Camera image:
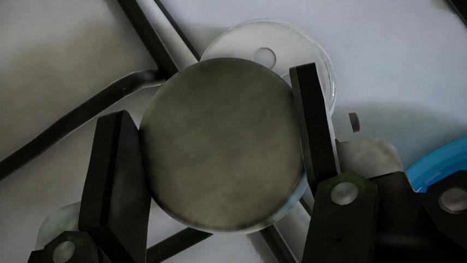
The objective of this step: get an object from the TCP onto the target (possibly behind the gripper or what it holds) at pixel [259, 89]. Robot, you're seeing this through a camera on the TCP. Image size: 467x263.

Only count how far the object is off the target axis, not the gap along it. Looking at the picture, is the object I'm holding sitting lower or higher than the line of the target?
lower
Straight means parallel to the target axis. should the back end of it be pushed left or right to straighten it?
right
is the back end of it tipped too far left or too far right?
left
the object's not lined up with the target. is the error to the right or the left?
to the left
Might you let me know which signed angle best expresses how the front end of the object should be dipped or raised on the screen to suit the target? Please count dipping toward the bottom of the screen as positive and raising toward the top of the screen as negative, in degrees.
-16.2°
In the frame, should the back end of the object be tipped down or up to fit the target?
down
